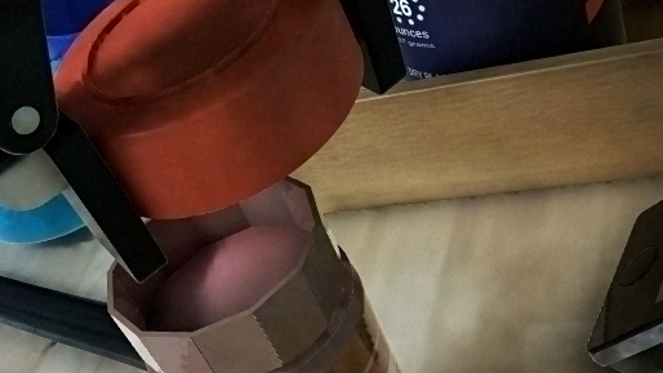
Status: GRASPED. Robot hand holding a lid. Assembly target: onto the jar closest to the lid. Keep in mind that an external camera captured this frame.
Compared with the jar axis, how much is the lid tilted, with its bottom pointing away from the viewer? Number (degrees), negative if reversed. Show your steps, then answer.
If it were straight, the lid would be seen about 61° from end-on
It's seen about 58° from end-on
Its tail end leans 61 - 58 = 3° toward the viewer, so its bottom points away from the viewer
Answer: +3

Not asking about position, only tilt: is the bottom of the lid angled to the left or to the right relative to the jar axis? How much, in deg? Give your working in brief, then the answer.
Bottom at x=224, y=112
20 mm back along its center line: x=179, y=29
If it were straight, that would be at x=180, y=25
The difference has a component of 2.7 px to the left
At about 5.45 px/mm, that's 2.7 / 5.45 = 0.5 mm
Its tail end leans asin(0.5 / 20) = 1° that way, so its bottom points to the right
Answer: Right, 1 degree

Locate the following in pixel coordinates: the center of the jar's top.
x=209, y=248

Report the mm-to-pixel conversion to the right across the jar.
4.6

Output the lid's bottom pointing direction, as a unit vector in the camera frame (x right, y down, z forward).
[0.39, 0.61, 0.69]

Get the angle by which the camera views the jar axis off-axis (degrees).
54 degrees

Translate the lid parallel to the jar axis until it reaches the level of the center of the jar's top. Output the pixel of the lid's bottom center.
x=276, y=212

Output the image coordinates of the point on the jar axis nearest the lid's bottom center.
x=152, y=151
